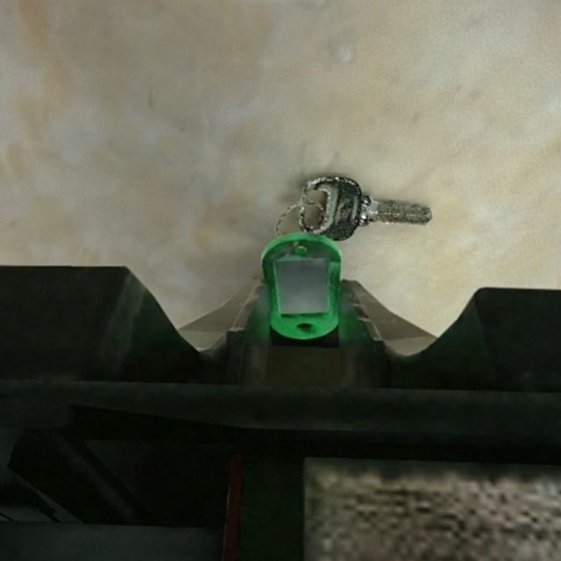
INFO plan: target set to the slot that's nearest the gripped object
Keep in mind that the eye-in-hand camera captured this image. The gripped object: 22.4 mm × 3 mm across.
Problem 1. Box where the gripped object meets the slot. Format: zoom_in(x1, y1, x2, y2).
zoom_in(230, 210, 390, 370)
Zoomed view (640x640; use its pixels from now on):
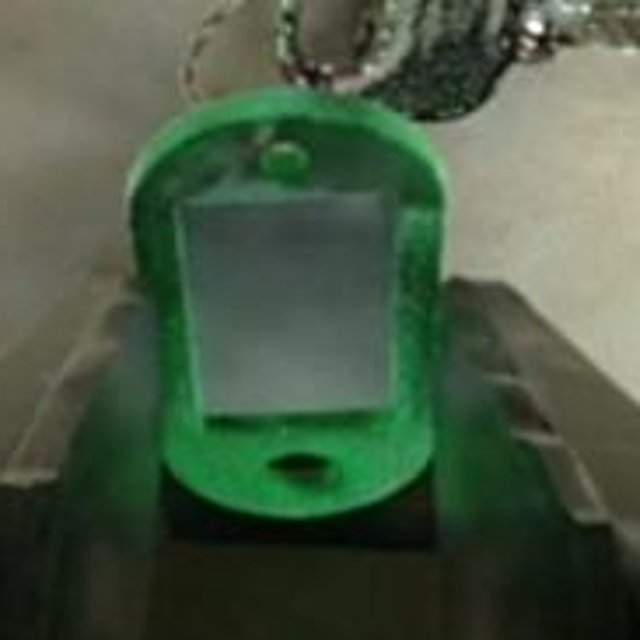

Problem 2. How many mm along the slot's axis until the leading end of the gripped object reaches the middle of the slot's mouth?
2.8 mm

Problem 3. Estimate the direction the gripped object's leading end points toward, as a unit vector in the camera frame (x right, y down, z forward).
[0.06, 0.62, 0.78]

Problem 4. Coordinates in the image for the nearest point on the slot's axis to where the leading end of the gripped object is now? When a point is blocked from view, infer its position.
[297, 508]

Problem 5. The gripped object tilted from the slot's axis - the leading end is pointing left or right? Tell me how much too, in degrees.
left, 1°

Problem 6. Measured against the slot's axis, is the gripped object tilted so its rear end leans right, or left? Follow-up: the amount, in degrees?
right, 1°

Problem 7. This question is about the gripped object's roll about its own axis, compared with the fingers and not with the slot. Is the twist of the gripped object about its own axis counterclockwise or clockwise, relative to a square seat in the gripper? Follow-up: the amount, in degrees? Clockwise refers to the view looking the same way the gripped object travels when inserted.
counterclockwise, 3°

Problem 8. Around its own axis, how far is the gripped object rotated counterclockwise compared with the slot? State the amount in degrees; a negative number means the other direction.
+6

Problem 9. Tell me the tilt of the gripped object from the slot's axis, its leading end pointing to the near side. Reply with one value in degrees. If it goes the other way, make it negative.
+5

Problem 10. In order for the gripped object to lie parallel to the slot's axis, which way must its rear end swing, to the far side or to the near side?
near side

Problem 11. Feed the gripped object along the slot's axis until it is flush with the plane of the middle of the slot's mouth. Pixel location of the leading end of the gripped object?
[302, 520]

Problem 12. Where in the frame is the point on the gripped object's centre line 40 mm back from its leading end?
[285, 191]

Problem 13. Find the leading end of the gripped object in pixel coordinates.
[301, 504]

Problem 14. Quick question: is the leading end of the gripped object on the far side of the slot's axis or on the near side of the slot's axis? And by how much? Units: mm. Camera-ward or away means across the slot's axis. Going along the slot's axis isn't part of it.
far side, 0.3 mm
